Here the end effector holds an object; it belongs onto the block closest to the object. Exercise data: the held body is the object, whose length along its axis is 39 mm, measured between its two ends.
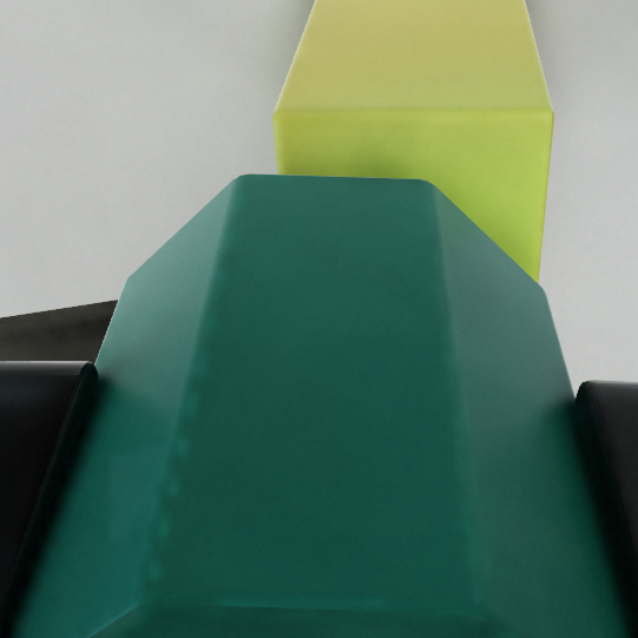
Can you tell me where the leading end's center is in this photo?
[336, 350]
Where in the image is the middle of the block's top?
[410, 232]
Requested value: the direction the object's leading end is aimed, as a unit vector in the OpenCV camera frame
[0.03, -0.58, 0.82]
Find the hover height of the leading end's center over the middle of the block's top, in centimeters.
2.17
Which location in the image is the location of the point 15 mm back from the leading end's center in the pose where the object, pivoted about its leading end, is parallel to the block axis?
[317, 471]
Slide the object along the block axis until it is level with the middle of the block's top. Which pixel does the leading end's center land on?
[354, 228]
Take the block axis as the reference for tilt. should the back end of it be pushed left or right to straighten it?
left
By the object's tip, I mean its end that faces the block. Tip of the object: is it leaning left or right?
Left.
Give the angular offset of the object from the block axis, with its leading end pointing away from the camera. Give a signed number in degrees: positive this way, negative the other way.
-1
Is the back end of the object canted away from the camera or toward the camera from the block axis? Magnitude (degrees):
1° away
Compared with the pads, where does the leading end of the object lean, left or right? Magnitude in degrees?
1° left
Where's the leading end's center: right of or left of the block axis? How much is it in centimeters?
0.63 cm left
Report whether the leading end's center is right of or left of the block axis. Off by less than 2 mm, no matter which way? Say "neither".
left
